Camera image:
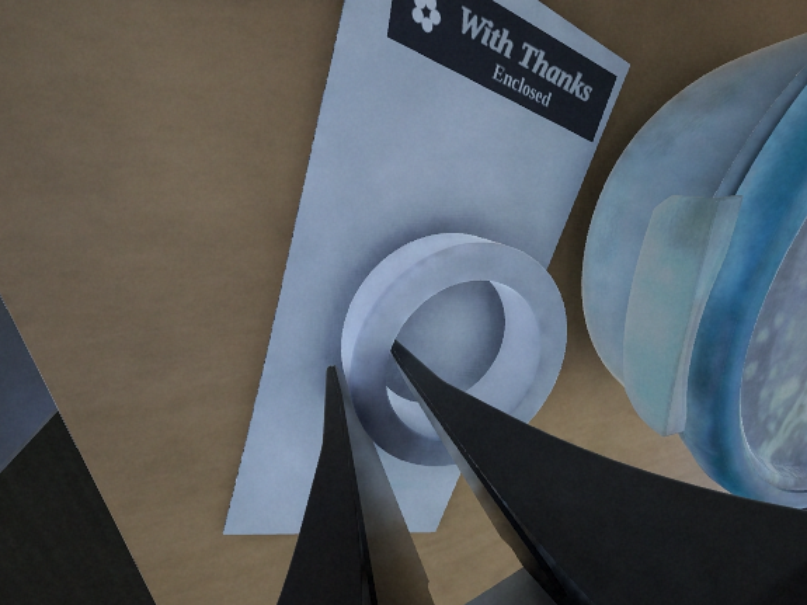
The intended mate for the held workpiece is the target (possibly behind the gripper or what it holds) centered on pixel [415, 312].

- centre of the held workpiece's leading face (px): [441, 337]
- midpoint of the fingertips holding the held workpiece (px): [360, 357]
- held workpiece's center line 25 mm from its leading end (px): [469, 366]
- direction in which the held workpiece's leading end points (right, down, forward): [-0.34, -0.36, 0.87]
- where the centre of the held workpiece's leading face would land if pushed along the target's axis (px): [434, 329]
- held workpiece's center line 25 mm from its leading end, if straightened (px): [467, 367]
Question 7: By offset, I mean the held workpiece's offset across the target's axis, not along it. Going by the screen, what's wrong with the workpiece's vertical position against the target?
It's low
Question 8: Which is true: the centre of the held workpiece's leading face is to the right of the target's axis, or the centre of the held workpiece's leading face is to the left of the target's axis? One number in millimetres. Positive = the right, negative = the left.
+7.3
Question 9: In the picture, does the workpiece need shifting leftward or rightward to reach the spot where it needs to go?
It needs shifting leftward.
